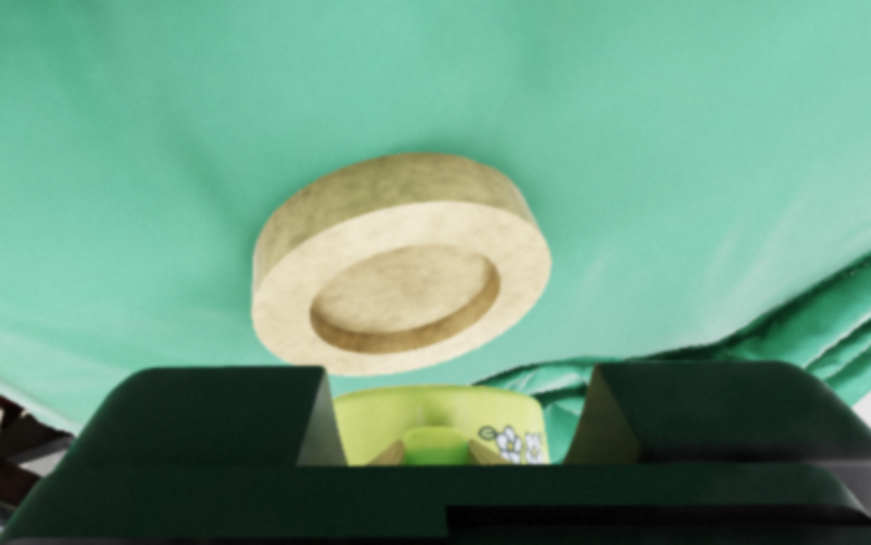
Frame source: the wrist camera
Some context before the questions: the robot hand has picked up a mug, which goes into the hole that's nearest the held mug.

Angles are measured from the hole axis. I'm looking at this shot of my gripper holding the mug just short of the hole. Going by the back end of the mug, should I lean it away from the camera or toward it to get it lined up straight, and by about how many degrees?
Toward the camera, 11°
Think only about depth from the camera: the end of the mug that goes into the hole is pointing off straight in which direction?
Toward the camera
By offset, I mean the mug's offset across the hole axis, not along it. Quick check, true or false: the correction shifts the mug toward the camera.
False
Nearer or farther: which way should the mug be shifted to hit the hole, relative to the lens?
Farther
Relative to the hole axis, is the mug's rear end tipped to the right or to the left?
Left
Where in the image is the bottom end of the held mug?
(430, 405)
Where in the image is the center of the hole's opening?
(407, 305)
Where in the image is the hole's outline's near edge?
(394, 248)
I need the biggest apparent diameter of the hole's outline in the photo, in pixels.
195
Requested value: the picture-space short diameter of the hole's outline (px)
103
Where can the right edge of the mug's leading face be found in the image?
(538, 403)
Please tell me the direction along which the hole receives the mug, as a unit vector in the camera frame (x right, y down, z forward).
[-0.19, -0.68, 0.71]
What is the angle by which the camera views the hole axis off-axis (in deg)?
60
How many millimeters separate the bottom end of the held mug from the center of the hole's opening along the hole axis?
47.3 mm
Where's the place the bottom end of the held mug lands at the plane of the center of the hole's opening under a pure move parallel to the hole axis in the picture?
(406, 300)
